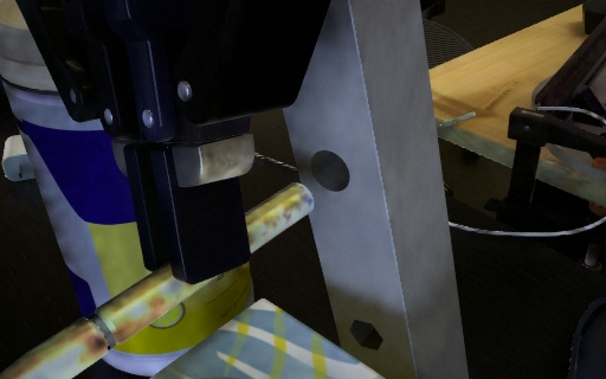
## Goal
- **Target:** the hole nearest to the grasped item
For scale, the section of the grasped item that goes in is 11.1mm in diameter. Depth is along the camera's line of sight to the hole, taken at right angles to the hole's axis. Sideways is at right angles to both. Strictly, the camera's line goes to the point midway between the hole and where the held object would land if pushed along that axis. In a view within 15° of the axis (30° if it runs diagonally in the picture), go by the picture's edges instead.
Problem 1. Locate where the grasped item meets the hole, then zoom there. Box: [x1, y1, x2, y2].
[240, 100, 390, 250]
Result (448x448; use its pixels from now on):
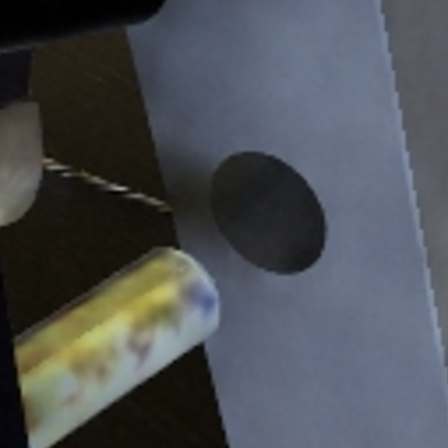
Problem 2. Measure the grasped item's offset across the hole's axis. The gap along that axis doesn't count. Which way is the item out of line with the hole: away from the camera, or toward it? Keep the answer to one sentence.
It is out of line toward the camera.
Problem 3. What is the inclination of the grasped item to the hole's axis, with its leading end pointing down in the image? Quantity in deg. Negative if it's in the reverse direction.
6
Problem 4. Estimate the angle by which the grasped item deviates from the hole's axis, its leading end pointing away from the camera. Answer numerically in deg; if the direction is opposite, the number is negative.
-8
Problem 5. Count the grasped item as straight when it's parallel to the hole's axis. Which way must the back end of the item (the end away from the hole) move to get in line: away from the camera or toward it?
Toward it
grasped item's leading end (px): [188, 288]
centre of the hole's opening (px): [267, 213]
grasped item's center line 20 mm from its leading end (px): [53, 377]
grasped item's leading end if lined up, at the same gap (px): [177, 290]
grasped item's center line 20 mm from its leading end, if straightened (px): [77, 383]
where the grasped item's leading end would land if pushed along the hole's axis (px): [277, 211]
